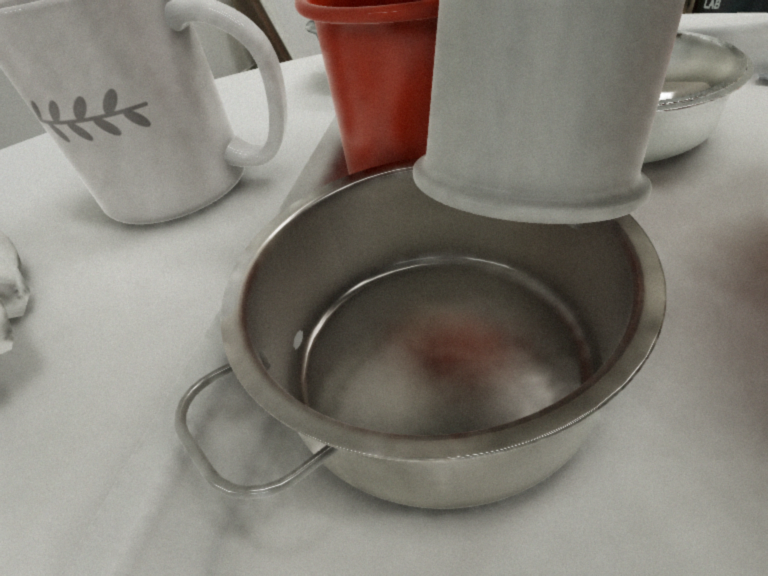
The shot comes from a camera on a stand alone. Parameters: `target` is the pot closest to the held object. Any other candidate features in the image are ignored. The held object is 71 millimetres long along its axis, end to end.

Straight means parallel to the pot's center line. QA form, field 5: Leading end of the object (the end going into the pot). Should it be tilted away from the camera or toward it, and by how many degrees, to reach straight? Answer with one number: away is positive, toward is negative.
13°
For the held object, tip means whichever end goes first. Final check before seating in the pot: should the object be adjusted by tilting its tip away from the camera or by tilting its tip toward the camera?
It should be adjusted by tilting its tip 13° away from the camera.
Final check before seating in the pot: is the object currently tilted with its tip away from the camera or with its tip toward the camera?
It is tilted with its tip 13° toward the camera.
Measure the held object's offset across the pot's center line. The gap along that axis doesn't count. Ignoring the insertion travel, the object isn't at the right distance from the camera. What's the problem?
It's too far from the camera.
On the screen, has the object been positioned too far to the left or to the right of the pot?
It has been positioned too far to the right.
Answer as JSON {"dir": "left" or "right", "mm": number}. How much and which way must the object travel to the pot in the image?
{"dir": "left", "mm": 21.4}
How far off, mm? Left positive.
-21.4 mm
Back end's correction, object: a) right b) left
b
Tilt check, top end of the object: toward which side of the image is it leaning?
Right
